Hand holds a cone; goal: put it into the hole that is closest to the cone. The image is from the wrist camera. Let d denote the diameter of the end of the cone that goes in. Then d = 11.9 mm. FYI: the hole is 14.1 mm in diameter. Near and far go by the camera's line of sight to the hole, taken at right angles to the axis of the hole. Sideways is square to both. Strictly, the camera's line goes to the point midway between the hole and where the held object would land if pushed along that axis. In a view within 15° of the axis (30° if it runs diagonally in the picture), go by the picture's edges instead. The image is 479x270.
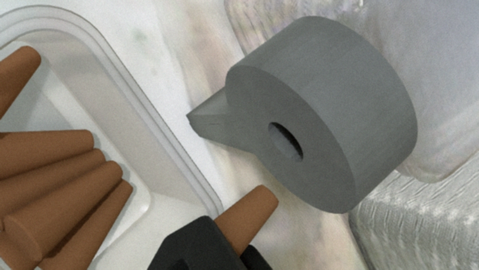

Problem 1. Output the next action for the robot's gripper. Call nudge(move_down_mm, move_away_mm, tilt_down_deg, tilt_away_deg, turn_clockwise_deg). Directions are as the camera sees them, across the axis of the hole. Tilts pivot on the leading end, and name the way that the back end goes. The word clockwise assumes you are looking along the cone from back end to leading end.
nudge(-8.0, 2.2, -5, -12, 0)
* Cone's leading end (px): [271, 192]
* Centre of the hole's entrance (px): [285, 142]
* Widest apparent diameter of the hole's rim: 50 px
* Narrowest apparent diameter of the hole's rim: 20 px
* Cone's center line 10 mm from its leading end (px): [245, 218]
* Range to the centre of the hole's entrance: 16.1 cm
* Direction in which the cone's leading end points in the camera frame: [0.71, -0.69, 0.16]
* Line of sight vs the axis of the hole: 66 deg
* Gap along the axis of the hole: 13.9 mm
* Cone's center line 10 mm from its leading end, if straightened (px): [244, 215]
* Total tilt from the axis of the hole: 13 deg
